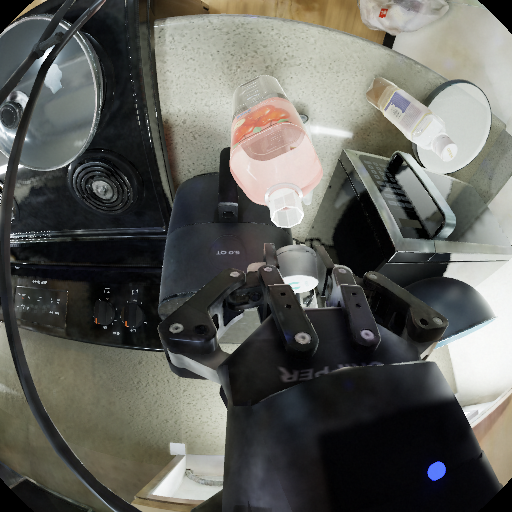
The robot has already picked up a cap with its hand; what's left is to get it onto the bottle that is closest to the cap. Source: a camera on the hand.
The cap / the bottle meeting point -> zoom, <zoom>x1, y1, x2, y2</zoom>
<zoom>240, 150, 370, 280</zoom>
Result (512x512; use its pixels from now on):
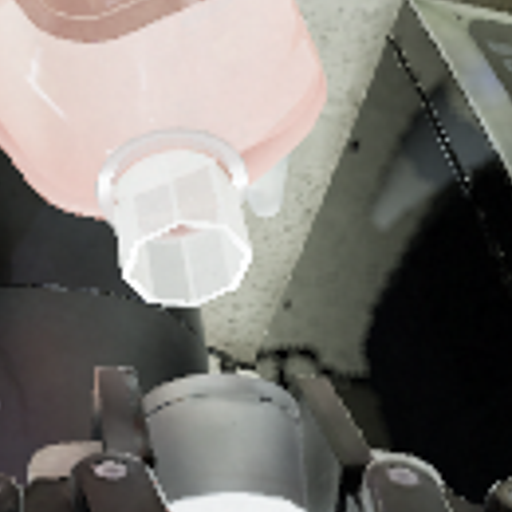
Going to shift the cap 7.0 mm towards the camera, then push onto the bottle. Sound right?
No. Swing the cap's rear end 4.1° right, pivoting on its leading end. Then make that move, and guide it straight on.
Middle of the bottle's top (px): (187, 265)
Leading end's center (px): (214, 418)
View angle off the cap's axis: 58.9°
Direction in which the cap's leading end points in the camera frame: [0.01, -0.85, 0.52]
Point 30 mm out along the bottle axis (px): (209, 388)
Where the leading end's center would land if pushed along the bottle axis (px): (190, 287)
